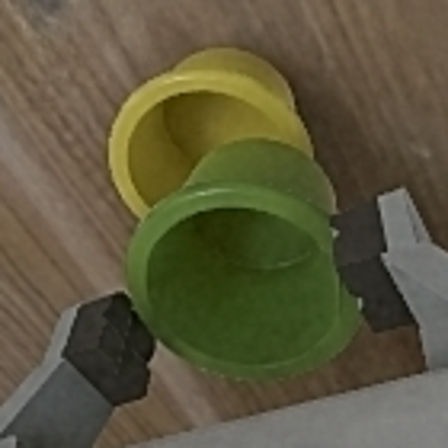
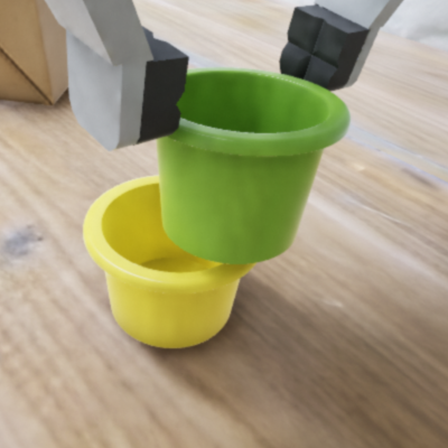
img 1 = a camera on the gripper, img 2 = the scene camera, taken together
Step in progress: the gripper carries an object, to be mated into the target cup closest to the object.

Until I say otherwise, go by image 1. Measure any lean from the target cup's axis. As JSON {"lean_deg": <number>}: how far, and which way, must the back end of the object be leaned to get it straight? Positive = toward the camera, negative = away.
{"lean_deg": -3}
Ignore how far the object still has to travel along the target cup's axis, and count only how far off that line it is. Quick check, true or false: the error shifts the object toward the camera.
False
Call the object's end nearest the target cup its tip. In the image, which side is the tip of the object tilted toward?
Right
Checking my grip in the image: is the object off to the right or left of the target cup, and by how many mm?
Right, 15.5 mm
